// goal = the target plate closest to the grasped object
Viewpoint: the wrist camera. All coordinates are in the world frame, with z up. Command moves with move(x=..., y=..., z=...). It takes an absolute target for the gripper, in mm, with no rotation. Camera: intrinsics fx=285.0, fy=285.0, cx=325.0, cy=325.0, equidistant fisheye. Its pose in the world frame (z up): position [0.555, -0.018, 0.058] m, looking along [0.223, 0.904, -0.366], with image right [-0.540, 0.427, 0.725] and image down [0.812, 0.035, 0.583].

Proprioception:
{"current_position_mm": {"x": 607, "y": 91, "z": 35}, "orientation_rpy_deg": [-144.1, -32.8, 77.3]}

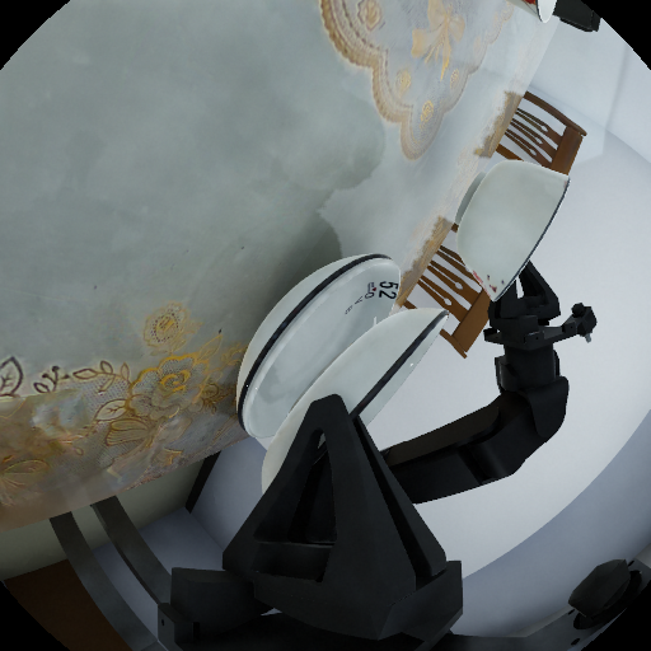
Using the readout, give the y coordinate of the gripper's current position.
91 mm
